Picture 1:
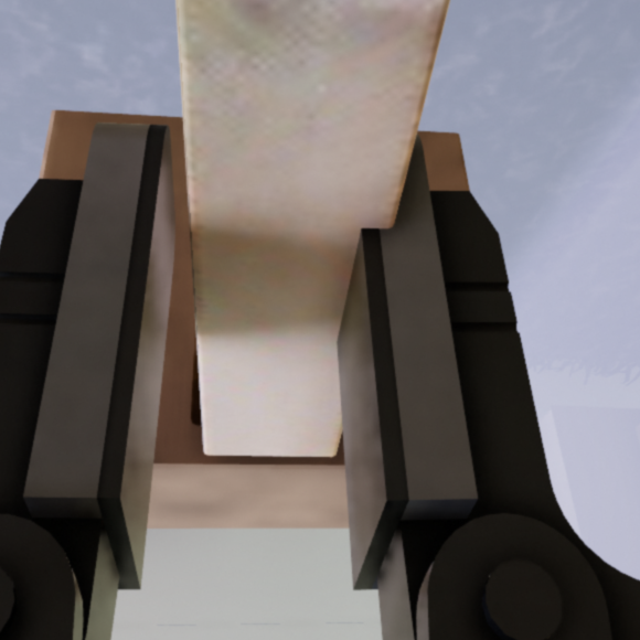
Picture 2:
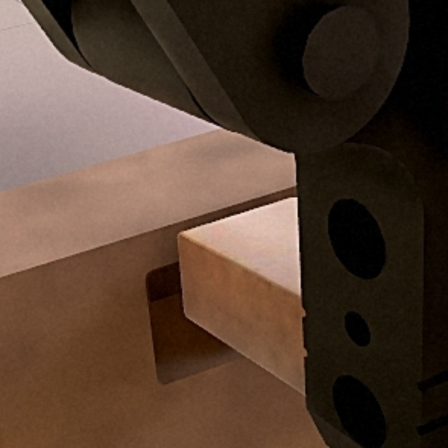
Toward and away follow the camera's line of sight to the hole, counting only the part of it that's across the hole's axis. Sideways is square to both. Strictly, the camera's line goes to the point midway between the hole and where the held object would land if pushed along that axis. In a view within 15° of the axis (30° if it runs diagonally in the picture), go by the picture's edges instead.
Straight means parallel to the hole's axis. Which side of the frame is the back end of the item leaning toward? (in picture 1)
Left
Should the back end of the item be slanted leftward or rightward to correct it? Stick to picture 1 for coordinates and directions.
It should be slanted rightward.
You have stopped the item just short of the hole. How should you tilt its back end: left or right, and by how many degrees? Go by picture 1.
Right, 3°
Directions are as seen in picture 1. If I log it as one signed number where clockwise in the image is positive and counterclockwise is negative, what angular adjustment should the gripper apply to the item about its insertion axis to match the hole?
-2°
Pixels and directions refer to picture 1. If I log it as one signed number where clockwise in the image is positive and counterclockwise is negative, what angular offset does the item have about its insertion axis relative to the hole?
2°
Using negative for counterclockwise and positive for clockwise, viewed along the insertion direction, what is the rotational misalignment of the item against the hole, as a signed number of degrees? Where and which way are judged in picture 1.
+2°
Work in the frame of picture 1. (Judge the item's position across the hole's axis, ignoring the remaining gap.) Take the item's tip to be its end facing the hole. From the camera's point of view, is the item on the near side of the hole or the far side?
The near side.
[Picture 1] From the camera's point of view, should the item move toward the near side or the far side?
Toward the far side.
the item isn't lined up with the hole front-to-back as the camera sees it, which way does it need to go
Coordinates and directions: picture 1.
back, away from the camera
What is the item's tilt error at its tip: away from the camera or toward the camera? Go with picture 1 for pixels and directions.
The tip is off by 2° away from the camera.
